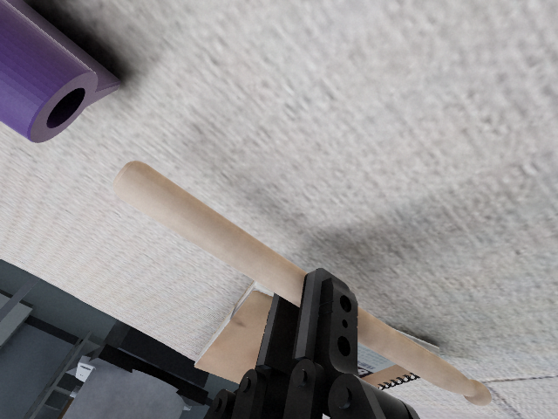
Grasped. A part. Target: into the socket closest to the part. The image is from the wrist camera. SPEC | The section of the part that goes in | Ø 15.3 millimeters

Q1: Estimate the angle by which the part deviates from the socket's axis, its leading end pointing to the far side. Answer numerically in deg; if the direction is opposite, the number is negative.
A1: 0
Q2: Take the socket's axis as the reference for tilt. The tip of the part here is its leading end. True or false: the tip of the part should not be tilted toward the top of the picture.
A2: False
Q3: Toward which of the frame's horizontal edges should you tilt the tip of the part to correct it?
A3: Toward the top edge
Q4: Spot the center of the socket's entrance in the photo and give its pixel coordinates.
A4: (66, 108)
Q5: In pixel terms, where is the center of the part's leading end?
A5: (120, 172)
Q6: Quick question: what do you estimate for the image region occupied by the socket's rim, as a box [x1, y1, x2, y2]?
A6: [46, 87, 85, 128]
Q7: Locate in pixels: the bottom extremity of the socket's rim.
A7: (48, 127)
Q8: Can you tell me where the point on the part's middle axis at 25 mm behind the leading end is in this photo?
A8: (183, 212)
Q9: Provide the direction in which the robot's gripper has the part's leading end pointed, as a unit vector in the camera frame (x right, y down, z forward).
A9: [-0.76, -0.55, -0.35]
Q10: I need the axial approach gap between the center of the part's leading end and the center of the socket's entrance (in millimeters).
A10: 24 mm
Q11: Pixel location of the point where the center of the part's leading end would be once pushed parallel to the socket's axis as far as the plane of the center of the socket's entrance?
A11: (52, 124)
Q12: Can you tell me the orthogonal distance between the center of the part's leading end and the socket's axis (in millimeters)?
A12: 7 mm
